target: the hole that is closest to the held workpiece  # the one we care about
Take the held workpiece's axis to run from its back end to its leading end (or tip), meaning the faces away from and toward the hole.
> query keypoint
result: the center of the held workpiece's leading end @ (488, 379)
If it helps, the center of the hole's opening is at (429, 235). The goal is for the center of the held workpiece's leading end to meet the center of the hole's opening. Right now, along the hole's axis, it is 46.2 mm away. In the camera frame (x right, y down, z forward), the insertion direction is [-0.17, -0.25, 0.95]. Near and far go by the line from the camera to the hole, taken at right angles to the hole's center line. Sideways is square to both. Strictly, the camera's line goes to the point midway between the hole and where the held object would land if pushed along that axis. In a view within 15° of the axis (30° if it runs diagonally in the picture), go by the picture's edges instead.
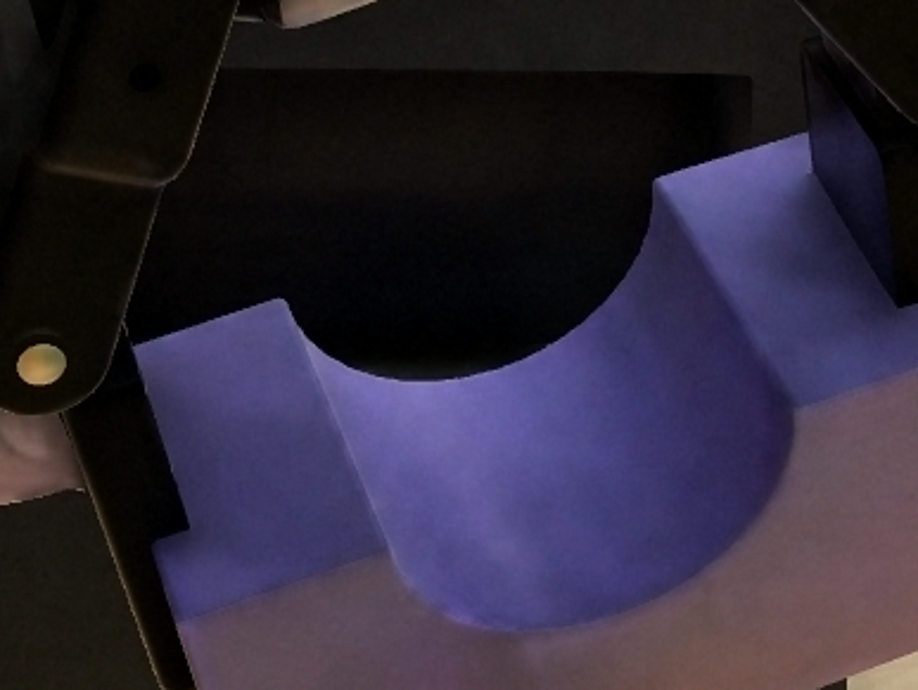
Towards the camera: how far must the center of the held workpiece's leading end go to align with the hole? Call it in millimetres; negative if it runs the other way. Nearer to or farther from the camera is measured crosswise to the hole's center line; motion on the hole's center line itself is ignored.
4

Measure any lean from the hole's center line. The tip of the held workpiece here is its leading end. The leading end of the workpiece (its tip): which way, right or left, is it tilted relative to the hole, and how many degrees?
Left, 2°

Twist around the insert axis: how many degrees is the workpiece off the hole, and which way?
15°, counterclockwise

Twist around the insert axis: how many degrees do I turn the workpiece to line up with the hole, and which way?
15°, clockwise

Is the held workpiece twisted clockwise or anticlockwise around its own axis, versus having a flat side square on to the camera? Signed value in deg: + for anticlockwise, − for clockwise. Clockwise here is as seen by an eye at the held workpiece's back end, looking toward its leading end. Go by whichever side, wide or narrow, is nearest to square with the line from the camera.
-10

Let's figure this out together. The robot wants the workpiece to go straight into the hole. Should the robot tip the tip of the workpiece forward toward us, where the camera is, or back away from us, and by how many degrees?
Back away from us, 25 degrees.

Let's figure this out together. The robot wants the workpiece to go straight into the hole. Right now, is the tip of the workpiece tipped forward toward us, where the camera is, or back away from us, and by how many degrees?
Forward toward us, 25 degrees.
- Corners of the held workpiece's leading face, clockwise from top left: (83, 357), (815, 119), (841, 399), (176, 629)
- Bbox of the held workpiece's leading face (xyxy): [83, 119, 841, 629]
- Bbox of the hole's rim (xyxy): [95, 67, 754, 406]
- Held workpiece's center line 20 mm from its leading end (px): (550, 508)
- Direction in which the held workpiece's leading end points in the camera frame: [-0.34, -0.59, 0.73]
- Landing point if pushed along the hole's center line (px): (440, 263)
